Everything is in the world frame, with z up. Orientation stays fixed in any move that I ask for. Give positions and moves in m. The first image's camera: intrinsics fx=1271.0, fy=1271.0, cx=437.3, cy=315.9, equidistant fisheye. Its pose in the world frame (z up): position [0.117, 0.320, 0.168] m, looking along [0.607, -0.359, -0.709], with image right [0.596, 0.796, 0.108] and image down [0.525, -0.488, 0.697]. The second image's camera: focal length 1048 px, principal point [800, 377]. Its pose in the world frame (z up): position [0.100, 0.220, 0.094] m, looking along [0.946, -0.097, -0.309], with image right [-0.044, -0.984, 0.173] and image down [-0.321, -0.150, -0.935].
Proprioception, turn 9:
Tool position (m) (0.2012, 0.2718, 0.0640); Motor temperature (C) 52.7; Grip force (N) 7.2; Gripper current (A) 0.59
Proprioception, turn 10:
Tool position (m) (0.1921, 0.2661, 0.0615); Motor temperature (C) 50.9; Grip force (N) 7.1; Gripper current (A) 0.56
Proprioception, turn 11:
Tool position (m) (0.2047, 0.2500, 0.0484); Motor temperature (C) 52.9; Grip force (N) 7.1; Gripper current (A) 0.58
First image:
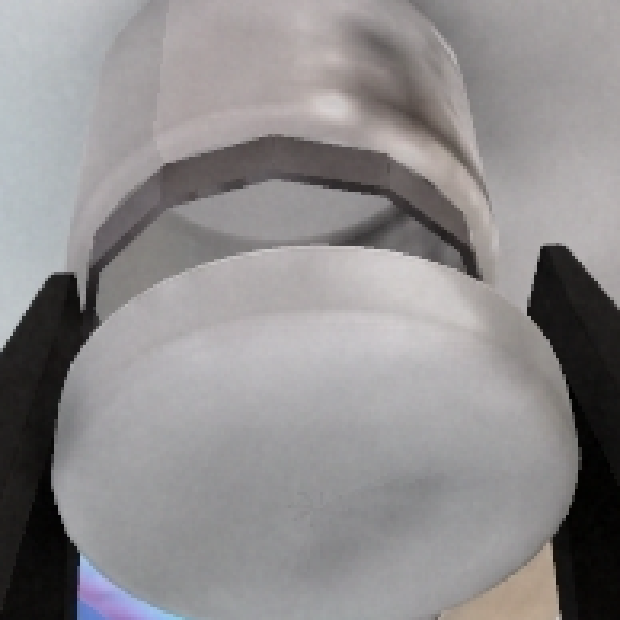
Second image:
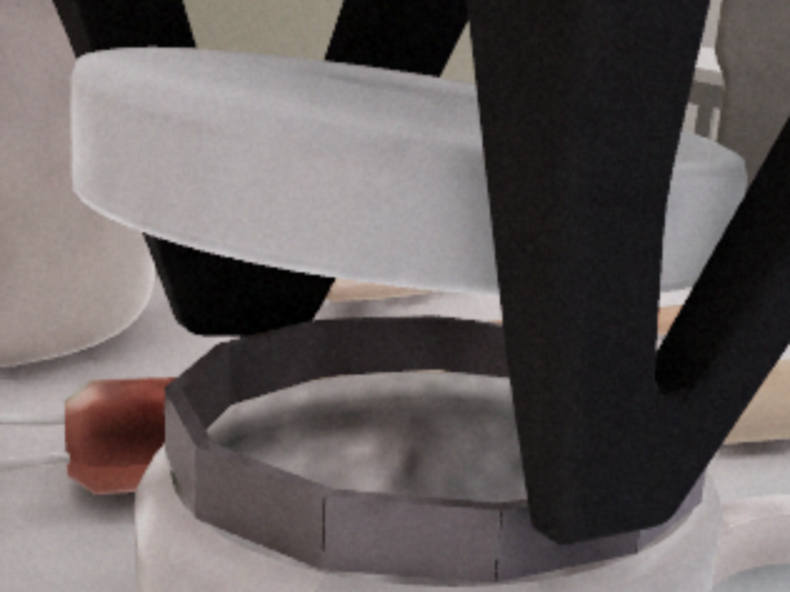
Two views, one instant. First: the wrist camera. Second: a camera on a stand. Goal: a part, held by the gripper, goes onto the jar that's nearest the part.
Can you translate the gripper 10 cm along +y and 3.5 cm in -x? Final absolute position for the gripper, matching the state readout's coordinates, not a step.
(0.1697, 0.3500, 0.0484)
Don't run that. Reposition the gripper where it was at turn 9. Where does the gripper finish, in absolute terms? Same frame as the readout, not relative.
(0.2012, 0.2718, 0.0640)
